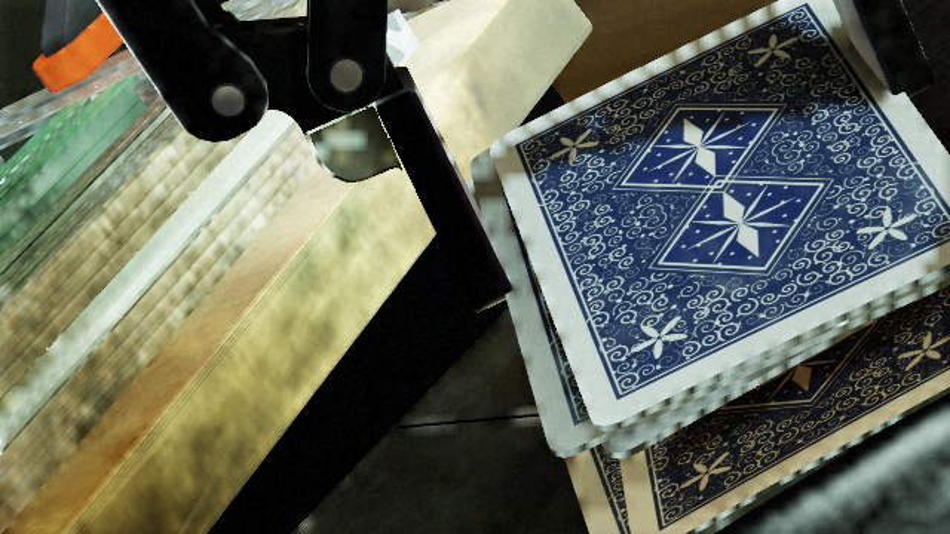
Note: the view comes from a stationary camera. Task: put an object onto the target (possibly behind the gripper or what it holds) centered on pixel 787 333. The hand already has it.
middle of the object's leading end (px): (705, 220)
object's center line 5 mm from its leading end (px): (694, 196)
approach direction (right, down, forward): [0.53, 0.79, 0.30]

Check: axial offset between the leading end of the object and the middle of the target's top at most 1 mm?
no
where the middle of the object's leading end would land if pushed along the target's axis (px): (774, 329)

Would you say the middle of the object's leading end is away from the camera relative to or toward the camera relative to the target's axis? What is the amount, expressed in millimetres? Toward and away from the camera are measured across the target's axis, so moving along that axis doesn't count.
away, 4.3 mm

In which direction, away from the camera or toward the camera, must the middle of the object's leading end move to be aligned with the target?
toward

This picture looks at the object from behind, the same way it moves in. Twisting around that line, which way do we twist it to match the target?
Clockwise.

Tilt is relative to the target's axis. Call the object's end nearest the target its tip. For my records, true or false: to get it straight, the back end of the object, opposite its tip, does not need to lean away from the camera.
False

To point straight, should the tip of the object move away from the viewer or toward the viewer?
toward

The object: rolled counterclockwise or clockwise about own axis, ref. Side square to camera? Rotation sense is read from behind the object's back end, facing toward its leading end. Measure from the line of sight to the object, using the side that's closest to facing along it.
counterclockwise
